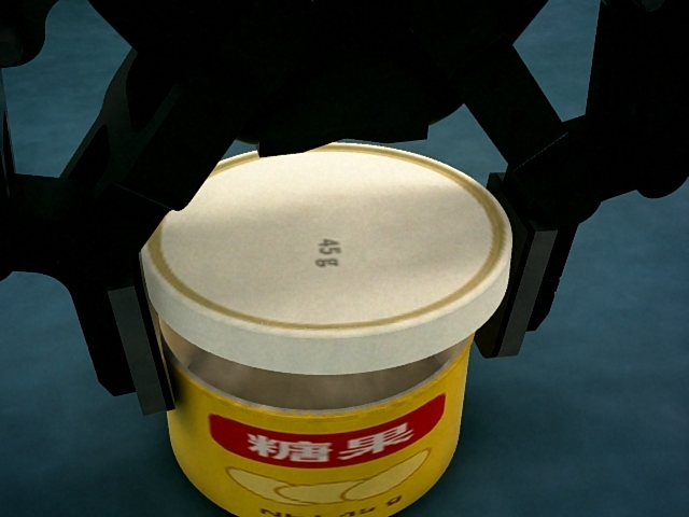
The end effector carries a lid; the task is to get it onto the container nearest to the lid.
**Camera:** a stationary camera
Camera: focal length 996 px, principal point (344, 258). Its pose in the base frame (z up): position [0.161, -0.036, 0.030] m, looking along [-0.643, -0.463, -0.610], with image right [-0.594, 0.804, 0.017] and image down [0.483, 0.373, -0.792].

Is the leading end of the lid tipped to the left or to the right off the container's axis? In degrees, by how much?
Right, 1°
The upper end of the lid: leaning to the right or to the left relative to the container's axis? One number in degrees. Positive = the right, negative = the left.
-1
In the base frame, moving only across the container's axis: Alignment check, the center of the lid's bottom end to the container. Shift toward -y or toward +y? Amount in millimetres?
-y, 4.5 mm
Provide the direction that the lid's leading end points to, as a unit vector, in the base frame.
[0.06, 0.06, -1.00]
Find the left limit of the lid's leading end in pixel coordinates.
(146, 262)
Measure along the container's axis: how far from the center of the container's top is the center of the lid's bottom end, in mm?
13.1 mm
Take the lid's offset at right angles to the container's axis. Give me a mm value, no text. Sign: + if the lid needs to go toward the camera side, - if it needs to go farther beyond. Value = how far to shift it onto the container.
-3.9
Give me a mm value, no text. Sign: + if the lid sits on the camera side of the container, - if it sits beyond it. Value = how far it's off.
3.9
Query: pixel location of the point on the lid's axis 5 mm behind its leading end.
(327, 239)
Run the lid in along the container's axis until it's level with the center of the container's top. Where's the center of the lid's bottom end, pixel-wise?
(326, 307)
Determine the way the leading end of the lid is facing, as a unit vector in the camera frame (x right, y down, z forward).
[0.00, 0.84, 0.54]
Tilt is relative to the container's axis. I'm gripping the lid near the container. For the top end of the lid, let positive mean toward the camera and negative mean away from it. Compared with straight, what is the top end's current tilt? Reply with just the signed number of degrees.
-5
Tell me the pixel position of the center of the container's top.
(314, 296)
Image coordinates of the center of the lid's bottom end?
(327, 260)
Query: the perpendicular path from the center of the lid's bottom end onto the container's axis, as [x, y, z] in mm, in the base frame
[-1.5, -4.5, 0.0]
